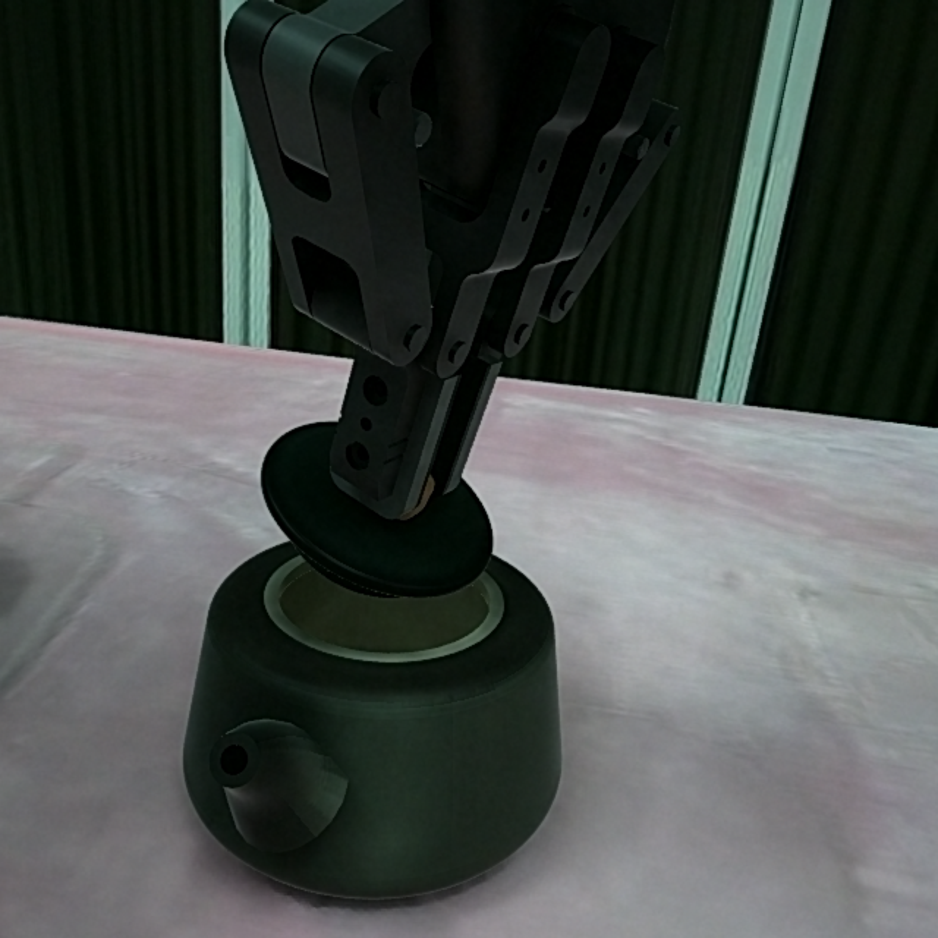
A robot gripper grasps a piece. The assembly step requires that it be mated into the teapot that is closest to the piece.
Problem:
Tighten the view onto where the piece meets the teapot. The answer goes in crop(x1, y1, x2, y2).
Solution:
crop(140, 350, 620, 830)
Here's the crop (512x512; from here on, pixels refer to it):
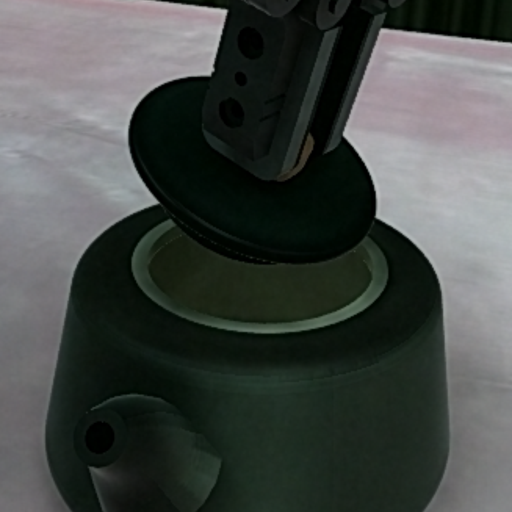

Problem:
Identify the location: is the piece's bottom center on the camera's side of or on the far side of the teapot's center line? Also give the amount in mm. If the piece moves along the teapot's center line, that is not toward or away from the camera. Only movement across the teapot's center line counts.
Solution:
9 mm to the far side

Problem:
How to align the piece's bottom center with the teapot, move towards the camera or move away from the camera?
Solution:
towards

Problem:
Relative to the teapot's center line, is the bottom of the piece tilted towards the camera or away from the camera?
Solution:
away

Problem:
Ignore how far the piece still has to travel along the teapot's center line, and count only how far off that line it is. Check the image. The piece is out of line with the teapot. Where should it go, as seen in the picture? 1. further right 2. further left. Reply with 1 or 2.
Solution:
1

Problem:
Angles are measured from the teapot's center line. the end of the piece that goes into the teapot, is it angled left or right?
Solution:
left

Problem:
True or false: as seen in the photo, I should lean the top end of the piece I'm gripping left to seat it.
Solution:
True

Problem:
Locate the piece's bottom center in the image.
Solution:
(239,198)

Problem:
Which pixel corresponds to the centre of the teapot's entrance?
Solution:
(261,259)

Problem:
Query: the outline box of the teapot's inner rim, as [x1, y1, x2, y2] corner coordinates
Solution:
[147, 208, 374, 322]

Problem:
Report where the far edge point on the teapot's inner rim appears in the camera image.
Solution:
(263,208)

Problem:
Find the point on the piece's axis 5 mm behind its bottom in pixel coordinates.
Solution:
(246,183)

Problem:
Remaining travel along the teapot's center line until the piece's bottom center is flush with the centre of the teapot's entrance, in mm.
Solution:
11 mm

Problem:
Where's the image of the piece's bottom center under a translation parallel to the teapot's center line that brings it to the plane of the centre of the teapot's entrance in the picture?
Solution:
(237,240)

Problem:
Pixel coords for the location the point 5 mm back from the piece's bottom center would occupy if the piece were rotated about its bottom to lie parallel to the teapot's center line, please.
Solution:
(240,179)

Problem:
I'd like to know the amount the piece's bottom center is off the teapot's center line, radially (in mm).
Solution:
10
